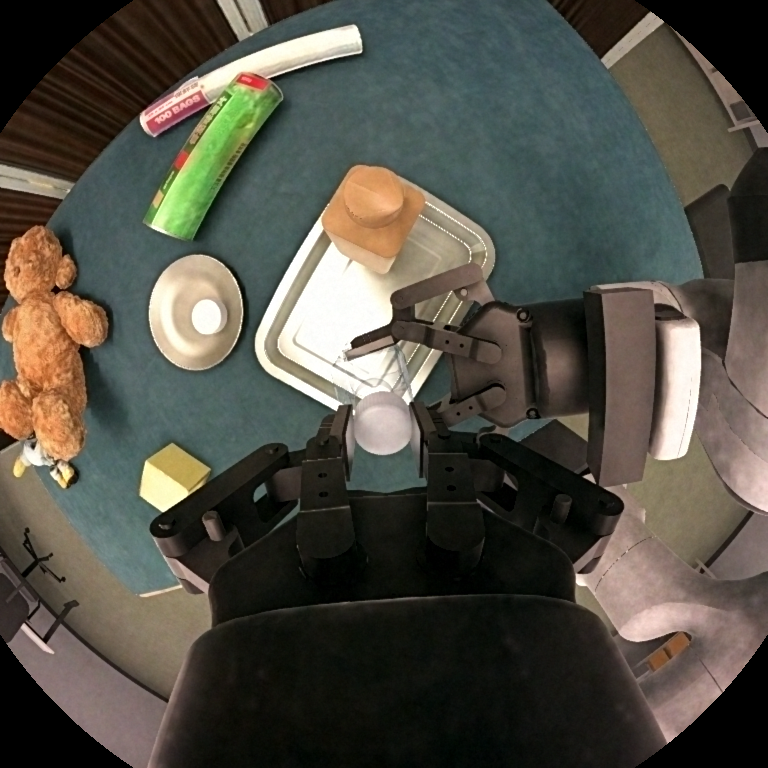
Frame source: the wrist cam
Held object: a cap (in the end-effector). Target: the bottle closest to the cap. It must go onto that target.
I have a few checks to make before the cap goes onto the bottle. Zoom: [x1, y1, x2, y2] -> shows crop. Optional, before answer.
[320, 350, 440, 470]
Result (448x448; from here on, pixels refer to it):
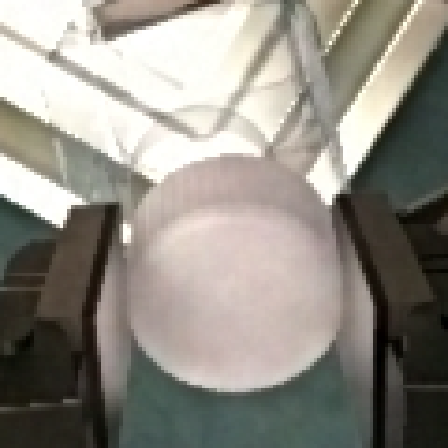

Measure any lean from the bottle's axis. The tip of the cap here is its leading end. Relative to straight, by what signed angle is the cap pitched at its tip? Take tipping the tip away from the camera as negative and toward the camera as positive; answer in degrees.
+9°

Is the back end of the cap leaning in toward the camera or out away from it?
away

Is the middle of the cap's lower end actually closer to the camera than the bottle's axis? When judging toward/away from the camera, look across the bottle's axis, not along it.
no

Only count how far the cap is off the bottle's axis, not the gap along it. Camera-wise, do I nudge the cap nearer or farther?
nearer
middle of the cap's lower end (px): (232, 246)
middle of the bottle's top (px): (202, 172)
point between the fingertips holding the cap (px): (231, 284)
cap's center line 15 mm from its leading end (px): (236, 303)
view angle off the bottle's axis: 17°
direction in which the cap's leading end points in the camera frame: [-0.04, -0.40, 0.92]
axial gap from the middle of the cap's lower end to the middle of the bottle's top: 28.2 mm
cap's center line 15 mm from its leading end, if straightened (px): (236, 288)
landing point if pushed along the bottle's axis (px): (227, 185)
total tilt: 9°
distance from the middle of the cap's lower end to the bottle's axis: 4.5 mm
